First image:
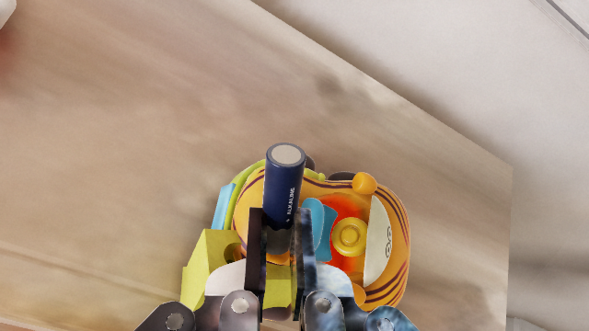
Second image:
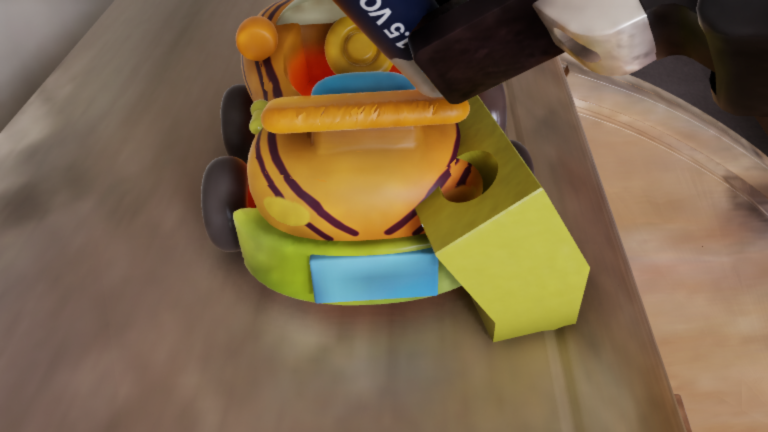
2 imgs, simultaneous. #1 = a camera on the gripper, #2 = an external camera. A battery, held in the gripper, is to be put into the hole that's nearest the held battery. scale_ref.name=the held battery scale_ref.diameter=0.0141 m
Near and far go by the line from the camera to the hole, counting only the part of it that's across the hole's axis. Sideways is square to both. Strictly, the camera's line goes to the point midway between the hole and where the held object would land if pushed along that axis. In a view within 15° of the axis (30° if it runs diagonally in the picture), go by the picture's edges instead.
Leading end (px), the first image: [275, 243]
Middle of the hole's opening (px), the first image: [239, 256]
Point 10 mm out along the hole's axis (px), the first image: [246, 244]
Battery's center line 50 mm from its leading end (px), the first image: [286, 155]
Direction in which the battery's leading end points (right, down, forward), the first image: [-0.11, 0.75, 0.65]
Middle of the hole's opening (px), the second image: [467, 176]
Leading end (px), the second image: [444, 71]
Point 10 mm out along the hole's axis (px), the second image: [449, 150]
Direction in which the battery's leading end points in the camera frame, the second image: [0.47, 0.29, 0.83]
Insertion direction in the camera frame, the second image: [0.50, 0.55, 0.67]
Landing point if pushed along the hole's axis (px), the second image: [487, 138]
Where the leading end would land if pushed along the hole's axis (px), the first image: [256, 272]
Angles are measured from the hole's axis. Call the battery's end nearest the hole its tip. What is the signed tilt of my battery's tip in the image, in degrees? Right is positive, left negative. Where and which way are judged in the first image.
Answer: 16.5°
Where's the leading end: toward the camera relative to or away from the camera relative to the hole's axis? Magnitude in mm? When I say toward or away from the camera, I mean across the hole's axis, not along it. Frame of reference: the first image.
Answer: Toward, 2.6 mm
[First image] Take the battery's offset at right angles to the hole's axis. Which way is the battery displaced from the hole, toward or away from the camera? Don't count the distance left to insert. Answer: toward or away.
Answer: toward
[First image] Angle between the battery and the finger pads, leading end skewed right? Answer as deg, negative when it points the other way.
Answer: 0.0
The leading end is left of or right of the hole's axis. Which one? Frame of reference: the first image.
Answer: Right
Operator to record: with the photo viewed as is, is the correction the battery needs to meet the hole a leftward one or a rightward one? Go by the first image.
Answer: Leftward
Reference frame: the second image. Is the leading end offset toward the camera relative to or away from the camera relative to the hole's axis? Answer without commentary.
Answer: Away
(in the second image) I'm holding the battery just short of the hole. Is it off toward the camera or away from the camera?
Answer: It's off away from the camera.
